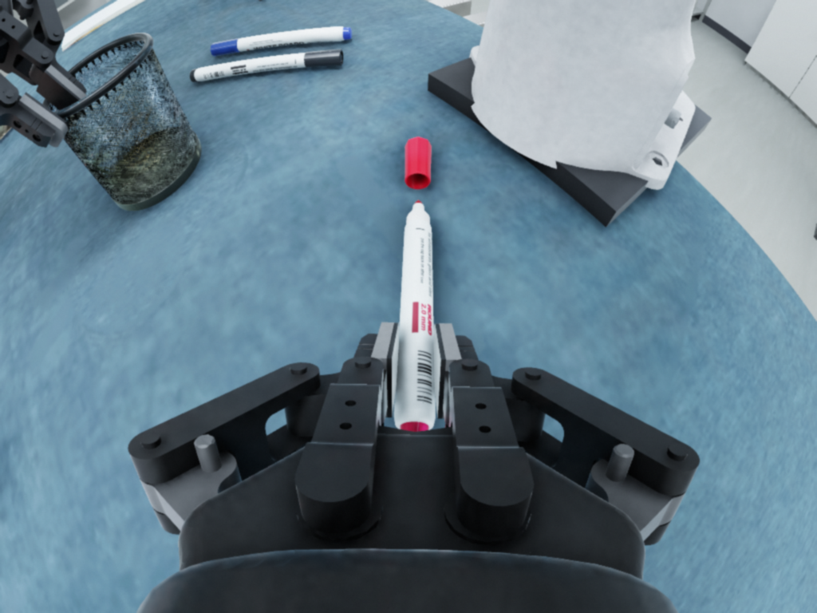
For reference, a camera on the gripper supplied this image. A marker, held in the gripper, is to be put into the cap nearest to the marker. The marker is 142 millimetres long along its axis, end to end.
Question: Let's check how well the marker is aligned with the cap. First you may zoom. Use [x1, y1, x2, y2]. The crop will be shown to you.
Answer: [370, 140, 480, 250]
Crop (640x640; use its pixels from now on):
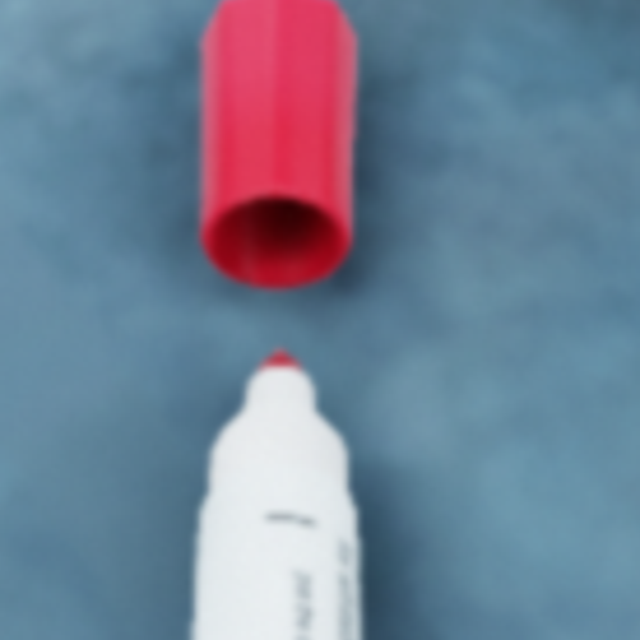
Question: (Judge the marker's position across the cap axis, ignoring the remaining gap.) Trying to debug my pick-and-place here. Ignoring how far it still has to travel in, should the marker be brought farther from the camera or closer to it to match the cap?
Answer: Closer
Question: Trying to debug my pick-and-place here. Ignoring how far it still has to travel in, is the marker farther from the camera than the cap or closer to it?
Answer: Farther
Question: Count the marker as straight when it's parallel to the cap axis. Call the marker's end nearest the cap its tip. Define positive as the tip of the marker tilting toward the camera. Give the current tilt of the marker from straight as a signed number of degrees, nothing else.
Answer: -14
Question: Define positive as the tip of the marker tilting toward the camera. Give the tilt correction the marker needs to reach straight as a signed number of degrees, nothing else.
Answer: 14
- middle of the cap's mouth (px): (276, 242)
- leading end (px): (280, 356)
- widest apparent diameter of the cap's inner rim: 130 px
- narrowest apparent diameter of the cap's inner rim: 86 px
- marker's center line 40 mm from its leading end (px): (276, 624)
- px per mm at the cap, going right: 9.8
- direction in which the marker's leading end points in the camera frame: [0.03, -0.78, 0.63]
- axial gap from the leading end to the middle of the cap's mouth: 13.0 mm
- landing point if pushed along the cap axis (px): (282, 261)
